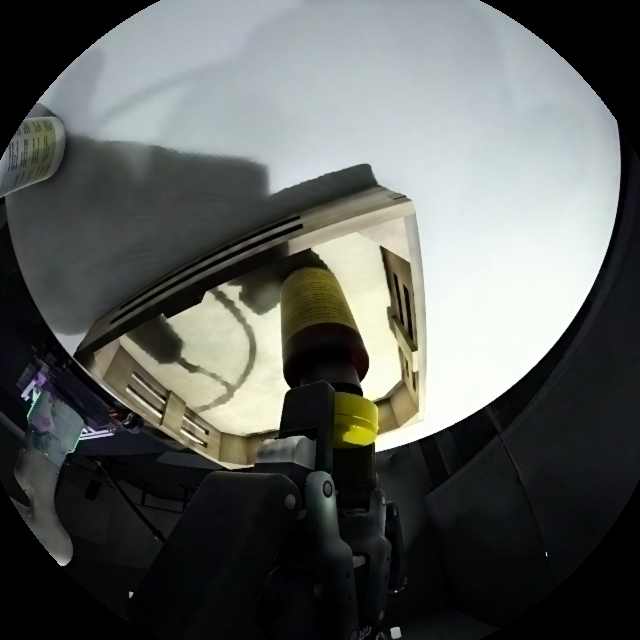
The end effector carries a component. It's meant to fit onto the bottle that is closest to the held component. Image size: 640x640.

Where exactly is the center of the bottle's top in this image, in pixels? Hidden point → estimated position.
[333, 400]
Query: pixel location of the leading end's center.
[336, 410]
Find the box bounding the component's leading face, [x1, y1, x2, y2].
[295, 390, 378, 424]
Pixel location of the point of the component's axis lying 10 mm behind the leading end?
[334, 429]
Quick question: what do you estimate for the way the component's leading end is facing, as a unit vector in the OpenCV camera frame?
[0.12, -0.71, 0.69]
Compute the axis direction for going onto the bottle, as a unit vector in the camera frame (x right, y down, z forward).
[-0.14, -0.61, 0.78]
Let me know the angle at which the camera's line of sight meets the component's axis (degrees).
66°
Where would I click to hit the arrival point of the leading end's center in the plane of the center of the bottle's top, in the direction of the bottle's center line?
[333, 395]
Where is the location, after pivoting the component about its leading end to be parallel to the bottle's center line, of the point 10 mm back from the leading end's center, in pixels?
[340, 428]
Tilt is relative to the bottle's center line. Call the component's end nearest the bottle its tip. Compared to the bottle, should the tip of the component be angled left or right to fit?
Left.
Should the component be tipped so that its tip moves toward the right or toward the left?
Its tip should move toward the left.
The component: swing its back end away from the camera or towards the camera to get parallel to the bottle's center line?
Towards
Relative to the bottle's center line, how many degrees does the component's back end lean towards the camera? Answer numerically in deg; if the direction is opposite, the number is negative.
-5
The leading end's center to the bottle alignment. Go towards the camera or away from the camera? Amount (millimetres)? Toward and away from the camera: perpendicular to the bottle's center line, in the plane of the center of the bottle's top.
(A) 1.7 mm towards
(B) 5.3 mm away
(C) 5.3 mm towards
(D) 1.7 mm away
B
